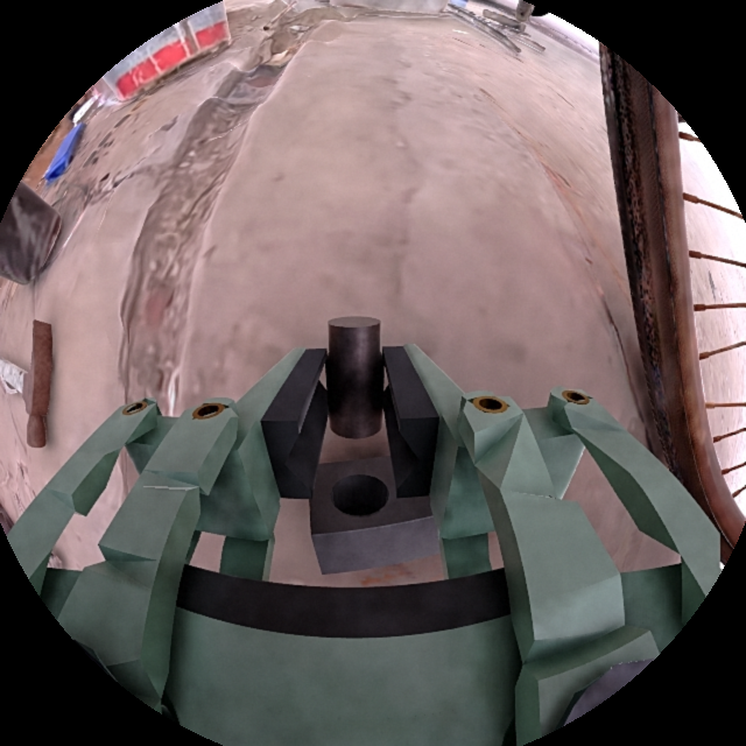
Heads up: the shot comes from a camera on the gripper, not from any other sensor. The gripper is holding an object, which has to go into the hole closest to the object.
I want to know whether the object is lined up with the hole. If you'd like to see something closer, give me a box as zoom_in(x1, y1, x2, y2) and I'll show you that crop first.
zoom_in(230, 310, 500, 580)
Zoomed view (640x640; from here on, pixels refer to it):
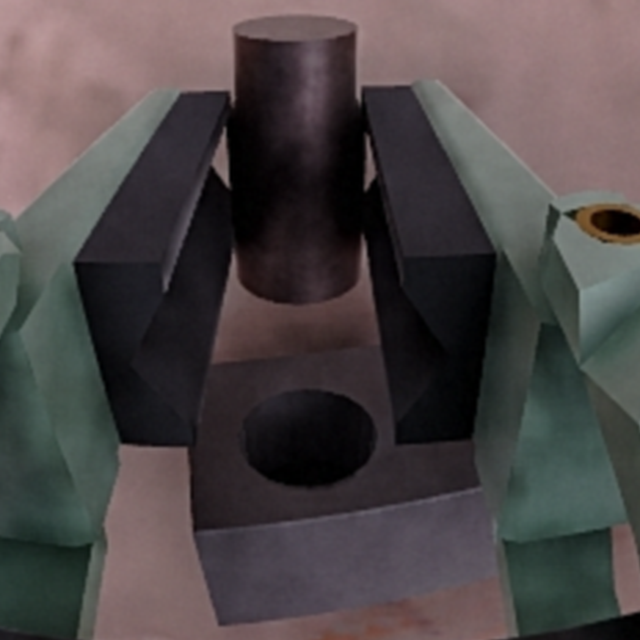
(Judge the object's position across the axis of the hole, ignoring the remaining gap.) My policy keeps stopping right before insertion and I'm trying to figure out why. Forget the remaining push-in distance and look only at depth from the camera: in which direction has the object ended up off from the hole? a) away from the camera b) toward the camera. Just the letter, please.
a
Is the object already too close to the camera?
No
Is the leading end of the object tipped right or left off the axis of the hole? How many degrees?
0°
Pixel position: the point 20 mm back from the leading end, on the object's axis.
(296, 150)
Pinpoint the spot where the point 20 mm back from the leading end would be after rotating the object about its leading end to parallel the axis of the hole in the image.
(295, 149)
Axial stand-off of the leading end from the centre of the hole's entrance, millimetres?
27.5 mm
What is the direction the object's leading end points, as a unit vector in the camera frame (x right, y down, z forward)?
[-0.01, 0.92, 0.38]
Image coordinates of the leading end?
(299, 267)
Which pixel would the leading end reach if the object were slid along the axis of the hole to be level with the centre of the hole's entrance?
(303, 396)
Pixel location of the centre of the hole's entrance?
(307, 434)
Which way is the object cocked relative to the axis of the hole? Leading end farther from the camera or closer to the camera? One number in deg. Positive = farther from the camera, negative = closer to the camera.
1
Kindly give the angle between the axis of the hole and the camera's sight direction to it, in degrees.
44
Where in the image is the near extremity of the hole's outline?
(310, 487)
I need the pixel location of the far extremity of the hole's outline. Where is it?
(305, 389)
